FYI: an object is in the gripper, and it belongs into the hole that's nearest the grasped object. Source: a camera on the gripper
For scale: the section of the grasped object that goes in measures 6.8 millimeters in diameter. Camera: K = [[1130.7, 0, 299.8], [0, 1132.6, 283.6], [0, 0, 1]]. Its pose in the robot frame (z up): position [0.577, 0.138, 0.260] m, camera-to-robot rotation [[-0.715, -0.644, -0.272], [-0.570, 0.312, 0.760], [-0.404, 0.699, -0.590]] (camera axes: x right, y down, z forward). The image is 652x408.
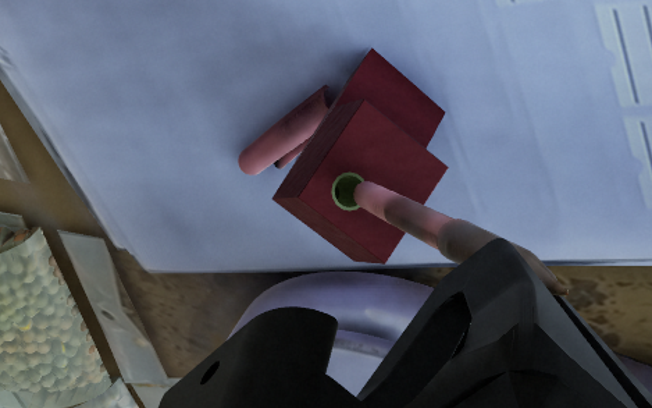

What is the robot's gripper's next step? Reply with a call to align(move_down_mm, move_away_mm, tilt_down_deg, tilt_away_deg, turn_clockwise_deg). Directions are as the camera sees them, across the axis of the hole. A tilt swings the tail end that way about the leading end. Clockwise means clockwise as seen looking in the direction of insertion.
align(-0.9, -3.1, -8, 8, 0)

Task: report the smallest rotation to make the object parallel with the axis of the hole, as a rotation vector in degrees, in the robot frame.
[11, 0, 0]

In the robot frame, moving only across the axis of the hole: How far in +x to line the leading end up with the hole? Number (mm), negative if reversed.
+2.8

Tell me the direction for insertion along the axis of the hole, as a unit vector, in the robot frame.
[0.00, 0.88, -0.47]

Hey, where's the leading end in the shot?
(365, 193)

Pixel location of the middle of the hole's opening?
(349, 191)

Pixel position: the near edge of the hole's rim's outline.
(334, 192)

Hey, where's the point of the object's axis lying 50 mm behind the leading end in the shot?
(422, 222)

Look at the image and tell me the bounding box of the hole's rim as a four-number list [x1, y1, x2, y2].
[334, 175, 364, 207]

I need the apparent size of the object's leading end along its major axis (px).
27 px

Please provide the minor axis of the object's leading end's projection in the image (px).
25 px

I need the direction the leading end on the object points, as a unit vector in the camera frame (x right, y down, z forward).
[-0.19, -0.20, 0.96]

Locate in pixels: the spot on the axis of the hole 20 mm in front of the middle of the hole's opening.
(379, 189)

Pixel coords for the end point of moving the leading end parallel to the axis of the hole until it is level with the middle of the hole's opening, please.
(361, 194)

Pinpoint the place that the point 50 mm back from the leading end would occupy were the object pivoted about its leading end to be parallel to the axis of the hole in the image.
(451, 188)

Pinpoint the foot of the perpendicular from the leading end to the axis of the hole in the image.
(353, 191)
